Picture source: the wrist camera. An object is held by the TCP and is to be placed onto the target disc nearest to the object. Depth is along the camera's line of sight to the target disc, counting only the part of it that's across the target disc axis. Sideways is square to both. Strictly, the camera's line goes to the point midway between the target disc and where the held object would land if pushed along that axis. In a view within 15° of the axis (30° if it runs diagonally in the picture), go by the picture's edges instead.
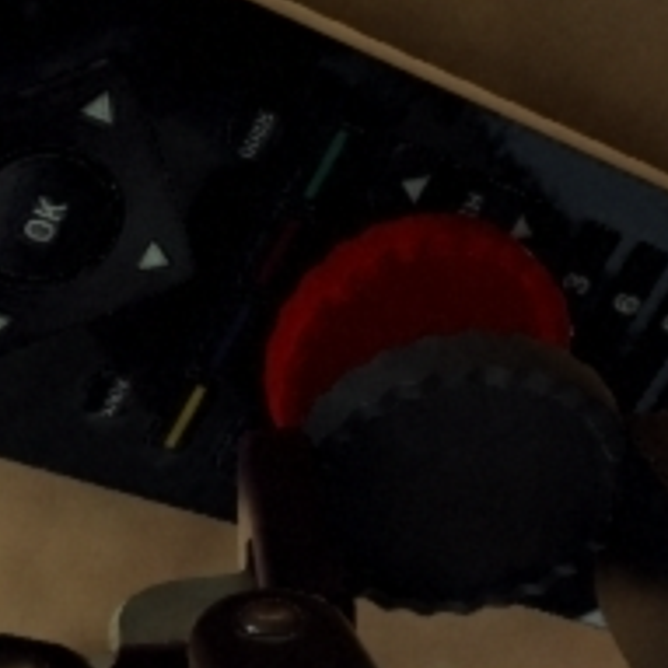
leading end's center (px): (454, 457)
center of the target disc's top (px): (430, 377)
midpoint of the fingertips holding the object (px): (453, 507)
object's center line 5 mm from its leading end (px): (462, 492)
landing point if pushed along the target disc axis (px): (403, 387)

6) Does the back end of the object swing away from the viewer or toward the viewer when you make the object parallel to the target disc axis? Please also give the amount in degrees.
0.0°

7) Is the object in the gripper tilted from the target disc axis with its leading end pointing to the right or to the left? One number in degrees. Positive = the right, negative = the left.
15.5
